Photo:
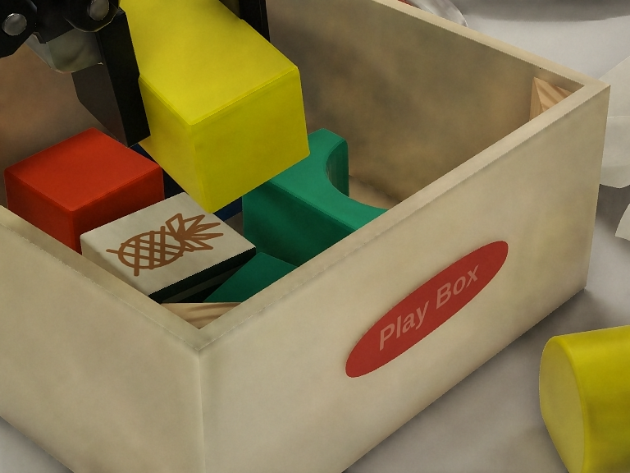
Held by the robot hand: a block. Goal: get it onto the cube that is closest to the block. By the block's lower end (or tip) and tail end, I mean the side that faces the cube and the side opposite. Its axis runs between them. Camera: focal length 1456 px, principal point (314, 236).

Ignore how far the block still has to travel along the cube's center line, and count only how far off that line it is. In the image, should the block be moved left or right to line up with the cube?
Left
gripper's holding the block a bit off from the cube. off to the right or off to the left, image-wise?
to the right
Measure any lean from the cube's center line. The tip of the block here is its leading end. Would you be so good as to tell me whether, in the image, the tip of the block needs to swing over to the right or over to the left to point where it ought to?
It needs to swing 4° over to the left.
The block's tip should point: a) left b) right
a
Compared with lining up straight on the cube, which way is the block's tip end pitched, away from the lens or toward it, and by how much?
Away from the lens, 14°
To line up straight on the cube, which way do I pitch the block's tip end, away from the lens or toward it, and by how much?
Toward the lens, 14°
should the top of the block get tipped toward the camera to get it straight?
no
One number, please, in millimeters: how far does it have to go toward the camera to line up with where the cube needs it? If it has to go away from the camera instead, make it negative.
+16.8 mm
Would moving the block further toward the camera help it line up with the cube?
Yes
